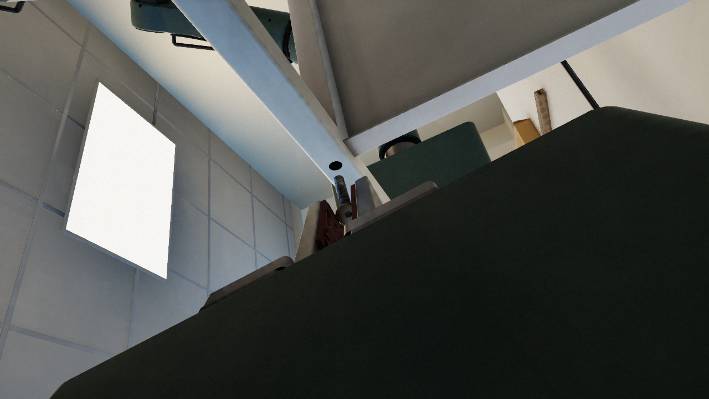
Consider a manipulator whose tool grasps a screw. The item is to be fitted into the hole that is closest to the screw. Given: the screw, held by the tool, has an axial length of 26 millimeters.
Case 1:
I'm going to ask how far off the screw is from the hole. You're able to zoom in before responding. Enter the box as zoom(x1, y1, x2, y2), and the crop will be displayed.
zoom(260, 130, 400, 270)
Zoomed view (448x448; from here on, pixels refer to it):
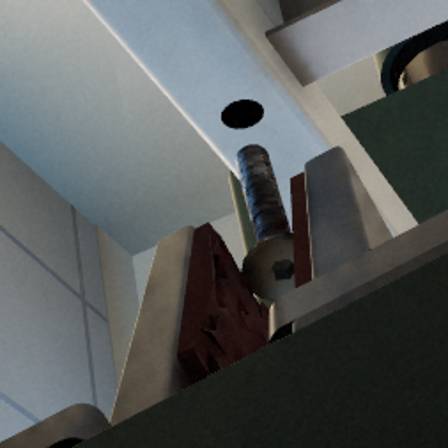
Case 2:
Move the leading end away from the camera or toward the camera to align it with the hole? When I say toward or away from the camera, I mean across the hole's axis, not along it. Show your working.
Leading end at (251, 156), hole at (242, 114)
Gap along the axis ≈ 11.4 mm
Pushed straight in, it lands at (239, 96)
Its miss has a component of 17.9 px toward the camera
Scale that way ≈ 4.65 px/mm
Offset = 17.9 / 4.65 = 3.8 mm
So: away
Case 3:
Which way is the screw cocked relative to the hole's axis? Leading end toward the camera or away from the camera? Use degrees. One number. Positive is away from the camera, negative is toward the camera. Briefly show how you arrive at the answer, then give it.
Leading end at (251, 156)
20 mm back along its center line: (275, 242)
If it were straight, that would be at (274, 271)
The difference has a component of 24.1 px toward the camera
At about 4.54 px/mm, that's 24.1 / 4.54 = 5.3 mm
Its rear end leans asin(5.3 / 20) = 15° that way, so its leading end points away from the camera
So: 15
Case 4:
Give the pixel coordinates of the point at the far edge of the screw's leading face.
(254, 170)
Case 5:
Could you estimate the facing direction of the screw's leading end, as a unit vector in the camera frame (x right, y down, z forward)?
[-0.18, -0.59, 0.79]
